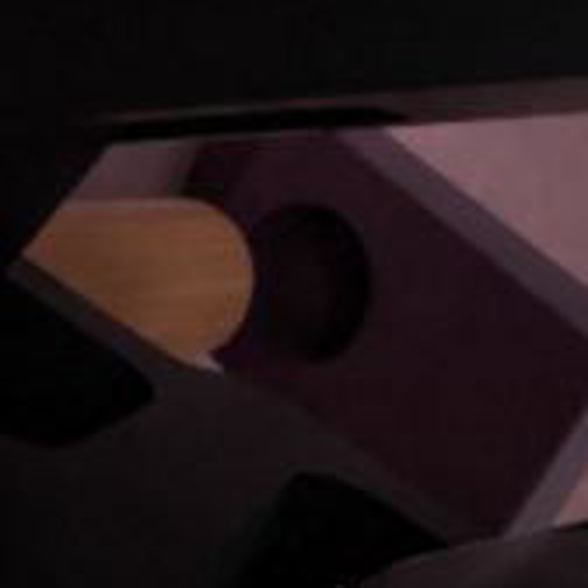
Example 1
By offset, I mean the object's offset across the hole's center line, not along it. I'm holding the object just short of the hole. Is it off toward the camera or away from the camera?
It's off away from the camera.
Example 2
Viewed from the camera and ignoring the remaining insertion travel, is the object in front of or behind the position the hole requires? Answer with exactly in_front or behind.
behind
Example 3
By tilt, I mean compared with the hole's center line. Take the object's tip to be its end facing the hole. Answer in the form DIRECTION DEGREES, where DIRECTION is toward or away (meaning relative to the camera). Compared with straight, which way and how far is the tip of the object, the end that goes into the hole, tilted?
away 11.9
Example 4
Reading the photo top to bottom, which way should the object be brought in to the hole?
Toward the bottom
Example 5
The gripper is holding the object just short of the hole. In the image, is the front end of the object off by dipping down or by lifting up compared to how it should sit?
up
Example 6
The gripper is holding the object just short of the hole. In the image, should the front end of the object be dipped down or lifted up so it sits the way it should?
down
